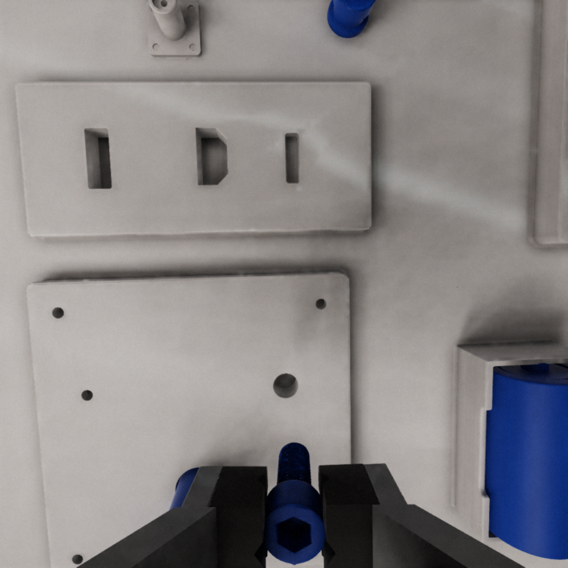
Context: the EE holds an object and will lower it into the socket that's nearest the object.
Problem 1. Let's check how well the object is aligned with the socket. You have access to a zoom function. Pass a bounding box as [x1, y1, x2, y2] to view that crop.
[180, 320, 390, 530]
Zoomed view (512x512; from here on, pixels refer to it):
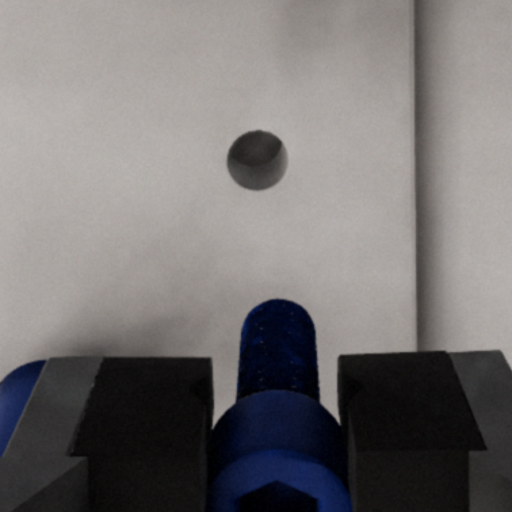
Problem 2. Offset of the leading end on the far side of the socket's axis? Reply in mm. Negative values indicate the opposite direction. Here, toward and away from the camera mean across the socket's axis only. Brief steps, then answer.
Leading end at (278, 331), socket at (258, 160)
Gap along the axis ≈ 34.9 mm
Pushed straight in, it lands at (258, 202)
Its miss has a component of 41.4 px farther from the camera
Scale that way ≈ 6.56 px/mm
Offset = 41.4 / 6.56 = 6.3 mm
So: 6.3
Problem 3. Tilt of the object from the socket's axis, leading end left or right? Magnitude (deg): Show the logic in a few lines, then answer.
Leading end at (278, 331)
20 mm back along its center line: (277, 454)
If it were straight, that would be at (297, 454)
The difference has a component of 19.3 px left
At about 11.36 px/mm, that's 19.3 / 11.36 = 1.7 mm
Its back end leans asin(1.7 / 20) = 5° that way, so its leading end points right
So: Right, 5 deg
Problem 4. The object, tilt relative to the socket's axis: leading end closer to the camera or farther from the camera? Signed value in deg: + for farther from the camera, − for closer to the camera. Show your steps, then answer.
If it were straight, the object would be seen about 30° from end-on
It's seen about 29° from end-on
Its back end leans 30 - 29 = 1° closer to the camera, so its leading end points farther from the camera
So: 1
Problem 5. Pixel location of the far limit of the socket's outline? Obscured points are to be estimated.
(262, 189)
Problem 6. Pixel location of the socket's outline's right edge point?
(288, 155)
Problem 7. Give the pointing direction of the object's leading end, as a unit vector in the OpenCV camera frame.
[0.03, -0.09, 1.00]
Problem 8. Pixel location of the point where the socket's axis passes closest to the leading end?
(278, 275)
